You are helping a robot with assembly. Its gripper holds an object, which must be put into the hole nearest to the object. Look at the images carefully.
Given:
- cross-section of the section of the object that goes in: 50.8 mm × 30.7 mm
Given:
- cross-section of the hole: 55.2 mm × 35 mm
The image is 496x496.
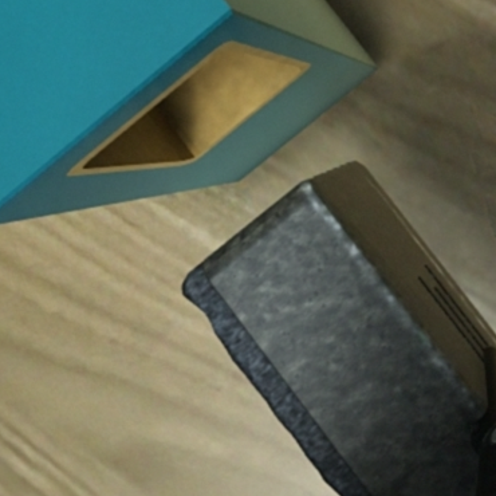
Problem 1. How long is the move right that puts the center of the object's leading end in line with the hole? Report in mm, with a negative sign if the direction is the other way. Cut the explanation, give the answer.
0.4
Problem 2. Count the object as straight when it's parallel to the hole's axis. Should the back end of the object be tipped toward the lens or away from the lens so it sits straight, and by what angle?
Toward the lens, 2°
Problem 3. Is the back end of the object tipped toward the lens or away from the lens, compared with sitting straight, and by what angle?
Away from the lens, 2°
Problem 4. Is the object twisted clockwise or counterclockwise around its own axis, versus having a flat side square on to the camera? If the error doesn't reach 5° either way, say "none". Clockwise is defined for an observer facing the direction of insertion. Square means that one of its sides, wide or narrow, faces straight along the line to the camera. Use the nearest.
Counterclockwise
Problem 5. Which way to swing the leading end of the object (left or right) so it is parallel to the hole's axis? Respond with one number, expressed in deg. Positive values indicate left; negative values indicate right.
-1
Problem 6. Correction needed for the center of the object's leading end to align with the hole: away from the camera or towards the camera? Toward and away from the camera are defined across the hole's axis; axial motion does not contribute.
Away
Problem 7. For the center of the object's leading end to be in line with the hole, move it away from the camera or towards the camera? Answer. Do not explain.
Away
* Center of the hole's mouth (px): [206, 112]
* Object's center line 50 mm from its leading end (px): [435, 416]
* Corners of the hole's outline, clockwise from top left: [76, 170], [224, 47], [304, 68], [192, 160]
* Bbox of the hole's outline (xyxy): [76, 47, 304, 170]
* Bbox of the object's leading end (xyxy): [173, 156, 357, 282]
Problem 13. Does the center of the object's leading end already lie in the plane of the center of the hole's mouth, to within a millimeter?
No
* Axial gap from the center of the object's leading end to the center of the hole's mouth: 25.9 mm
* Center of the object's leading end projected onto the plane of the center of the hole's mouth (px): [200, 107]
